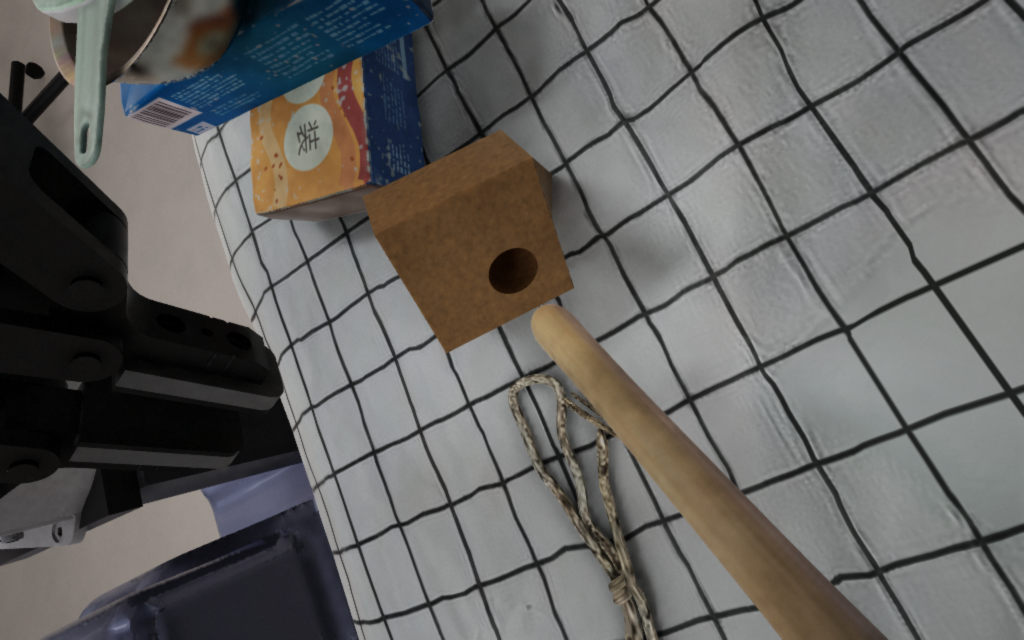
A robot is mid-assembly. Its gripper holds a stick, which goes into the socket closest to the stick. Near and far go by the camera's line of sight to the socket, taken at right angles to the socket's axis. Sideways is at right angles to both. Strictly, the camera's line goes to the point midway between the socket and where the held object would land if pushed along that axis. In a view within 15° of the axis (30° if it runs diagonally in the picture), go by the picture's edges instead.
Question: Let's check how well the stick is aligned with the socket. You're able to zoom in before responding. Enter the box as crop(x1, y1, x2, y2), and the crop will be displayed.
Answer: crop(400, 190, 670, 460)
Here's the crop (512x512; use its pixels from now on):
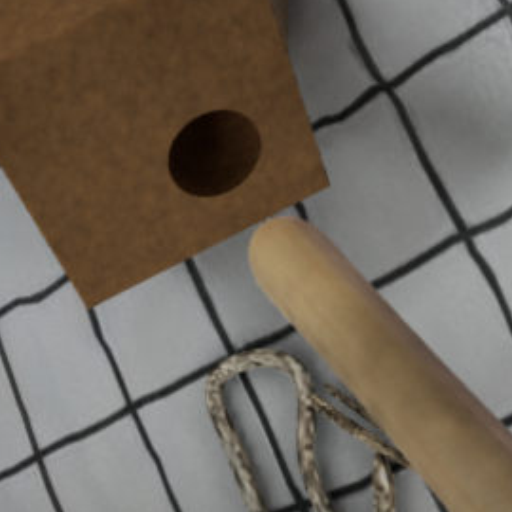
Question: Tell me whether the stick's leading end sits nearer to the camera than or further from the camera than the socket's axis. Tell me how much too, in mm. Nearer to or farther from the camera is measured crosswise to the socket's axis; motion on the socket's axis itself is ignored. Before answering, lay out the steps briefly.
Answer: Leading end at x=274, y=241, socket at x=215, y=154
Gap along the axis ≈ 30.1 mm
Pushed straight in, it lands at x=226, y=170
Its miss has a component of 19.6 px further from the camera
Scale that way ≈ 3.41 px/mm
Offset = 19.6 / 3.41 = 5.7 mm
Answer: further, 5.7 mm
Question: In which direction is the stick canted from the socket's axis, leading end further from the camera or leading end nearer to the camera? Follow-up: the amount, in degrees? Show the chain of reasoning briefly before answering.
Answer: Leading end at x=274, y=241
50 mm back along its center line: x=402, y=384
If it were straight, that would be at x=384, y=399
The difference has a component of 1.8 px nearer to the camera
At about 3.5 px/mm, that's 1.8 / 3.5 = 0.5 mm
Its rear end leans asin(0.5 / 50) = 1° that way, so its leading end points further from the camera
Answer: further, 1 deg
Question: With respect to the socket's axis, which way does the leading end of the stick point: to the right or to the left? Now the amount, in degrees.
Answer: left, 5 deg
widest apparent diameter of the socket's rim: 99 px
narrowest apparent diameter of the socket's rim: 80 px
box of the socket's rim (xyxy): [168, 110, 261, 196]
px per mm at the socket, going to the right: 4.3
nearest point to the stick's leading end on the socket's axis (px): x=263, y=224
